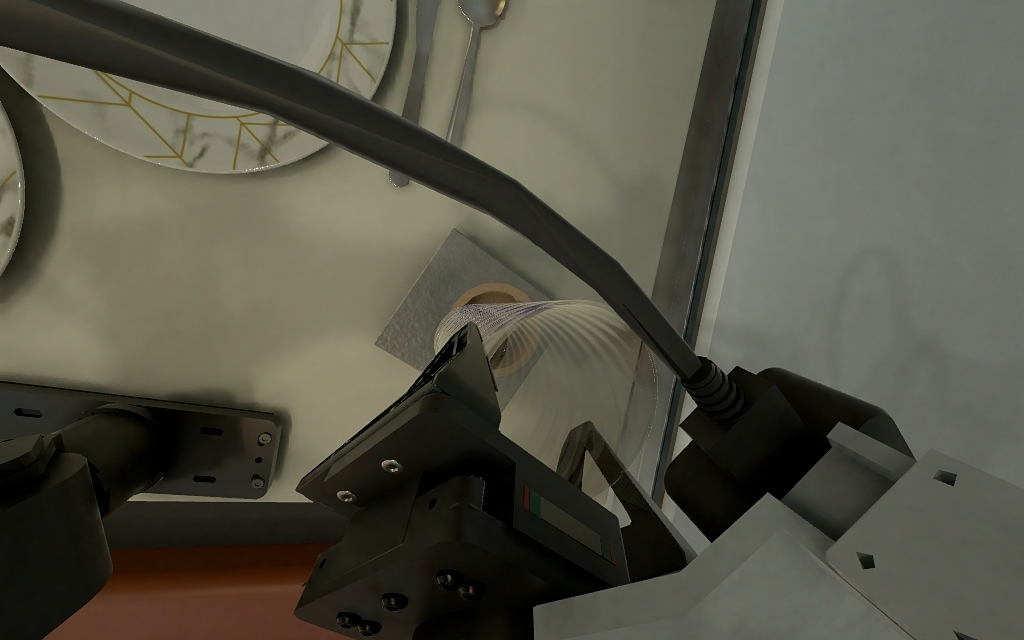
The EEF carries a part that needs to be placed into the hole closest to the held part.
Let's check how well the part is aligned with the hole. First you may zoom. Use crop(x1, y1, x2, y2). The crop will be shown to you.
crop(340, 240, 660, 560)
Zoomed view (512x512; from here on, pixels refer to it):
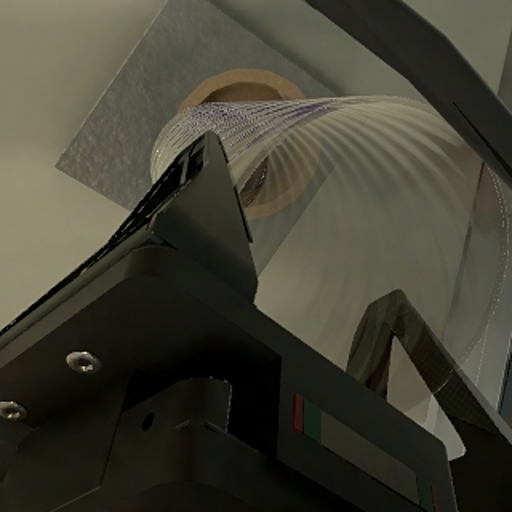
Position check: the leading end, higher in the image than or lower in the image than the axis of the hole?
lower
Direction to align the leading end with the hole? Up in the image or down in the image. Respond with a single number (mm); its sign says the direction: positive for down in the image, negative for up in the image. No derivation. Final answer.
-6.0
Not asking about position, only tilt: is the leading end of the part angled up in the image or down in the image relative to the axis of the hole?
down
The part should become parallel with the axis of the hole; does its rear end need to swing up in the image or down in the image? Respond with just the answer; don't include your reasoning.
down
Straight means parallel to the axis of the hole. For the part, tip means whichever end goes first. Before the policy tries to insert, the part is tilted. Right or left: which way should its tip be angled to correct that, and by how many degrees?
Right, 8.5 degrees
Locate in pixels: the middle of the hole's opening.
(247, 145)
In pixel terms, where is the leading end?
(210, 162)
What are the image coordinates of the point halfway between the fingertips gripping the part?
(300, 230)
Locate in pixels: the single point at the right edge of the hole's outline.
(309, 142)
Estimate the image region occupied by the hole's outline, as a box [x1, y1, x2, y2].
[182, 82, 308, 207]
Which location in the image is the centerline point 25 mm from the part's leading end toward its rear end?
(226, 172)
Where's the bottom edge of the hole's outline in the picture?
(247, 207)
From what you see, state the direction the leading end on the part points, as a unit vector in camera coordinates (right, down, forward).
[-0.37, -0.12, 0.92]
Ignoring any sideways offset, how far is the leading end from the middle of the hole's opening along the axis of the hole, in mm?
Hard to tell from this far: about 0 to 25 mm. A closer look would help.
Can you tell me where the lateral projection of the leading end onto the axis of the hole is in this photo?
(249, 148)
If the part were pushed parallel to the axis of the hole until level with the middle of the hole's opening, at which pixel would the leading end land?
(209, 159)
